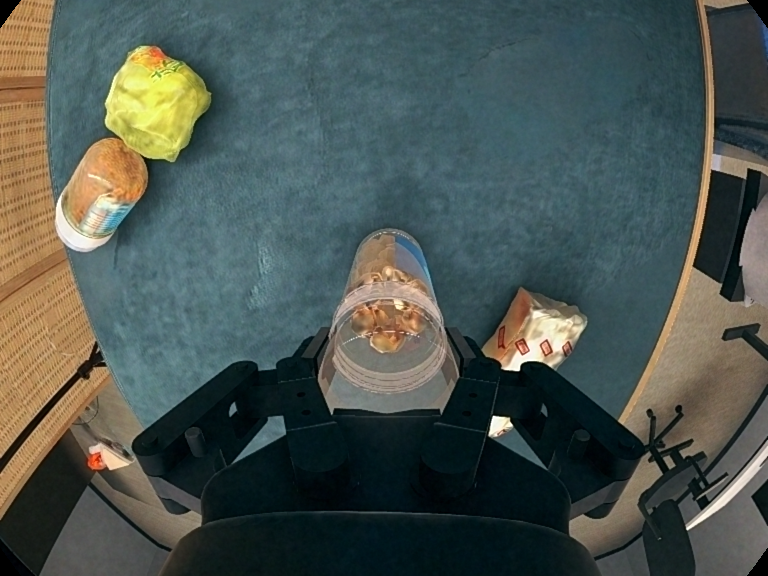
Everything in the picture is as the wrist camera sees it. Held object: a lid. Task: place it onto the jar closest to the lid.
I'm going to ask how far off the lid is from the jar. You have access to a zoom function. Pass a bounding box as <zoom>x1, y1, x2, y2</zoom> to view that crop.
<zoom>300, 230, 510, 440</zoom>
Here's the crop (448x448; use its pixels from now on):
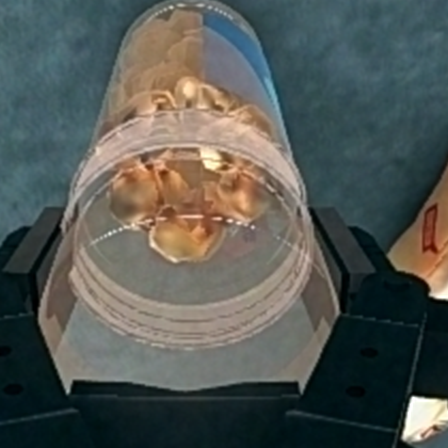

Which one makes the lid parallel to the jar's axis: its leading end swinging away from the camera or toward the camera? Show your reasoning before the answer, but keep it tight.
If it were straight, the lid would be seen about 40° from end-on
It's seen about 35° from end-on
Its rear end leans 40 - 35 = 5° toward the camera, so its leading end points away from the camera
=> toward

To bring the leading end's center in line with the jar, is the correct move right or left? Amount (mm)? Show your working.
Leading end at (189, 299), jar at (186, 257)
Gap along the axis ≈ 13.3 mm
Pushed straight on, it lands at (189, 258)
Its miss has a component of 3.0 px right
Scale that way ≈ 4.74 px/mm
Offset = 3.0 / 4.74 = 0.6 mm
=> left, 0.6 mm

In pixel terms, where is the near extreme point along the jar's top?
(188, 141)

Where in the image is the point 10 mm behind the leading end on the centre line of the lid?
(189, 329)

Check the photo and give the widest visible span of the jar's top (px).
259 px

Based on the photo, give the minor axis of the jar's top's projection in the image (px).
208 px

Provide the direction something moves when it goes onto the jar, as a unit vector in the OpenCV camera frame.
[0.02, -0.43, 0.90]

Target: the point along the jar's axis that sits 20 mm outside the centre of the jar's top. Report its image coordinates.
(185, 320)

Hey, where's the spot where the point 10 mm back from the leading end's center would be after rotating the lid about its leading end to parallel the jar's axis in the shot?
(188, 333)

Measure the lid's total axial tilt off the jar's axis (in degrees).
6 degrees
